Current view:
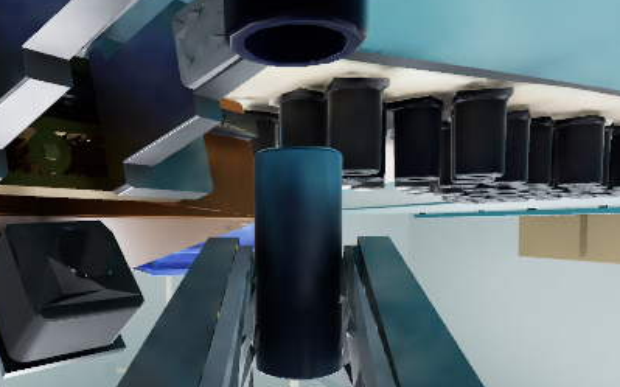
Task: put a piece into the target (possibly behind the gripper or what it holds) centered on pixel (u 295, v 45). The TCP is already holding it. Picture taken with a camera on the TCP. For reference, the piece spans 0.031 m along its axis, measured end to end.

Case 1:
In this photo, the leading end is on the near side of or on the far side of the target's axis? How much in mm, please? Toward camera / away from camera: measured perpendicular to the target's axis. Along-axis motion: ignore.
far side, 3 mm
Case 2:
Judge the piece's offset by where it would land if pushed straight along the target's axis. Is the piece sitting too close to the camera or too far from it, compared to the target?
Too far
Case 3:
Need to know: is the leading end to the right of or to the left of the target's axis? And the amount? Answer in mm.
0 mm
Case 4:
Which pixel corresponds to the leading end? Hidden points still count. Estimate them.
(297, 153)
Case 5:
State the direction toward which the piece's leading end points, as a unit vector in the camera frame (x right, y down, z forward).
[0.00, -1.00, -0.04]
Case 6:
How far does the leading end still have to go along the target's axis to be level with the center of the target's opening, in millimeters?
14 mm
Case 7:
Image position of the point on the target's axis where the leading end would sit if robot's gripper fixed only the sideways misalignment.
(295, 149)
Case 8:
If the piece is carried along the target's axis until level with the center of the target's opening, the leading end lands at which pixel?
(297, 54)
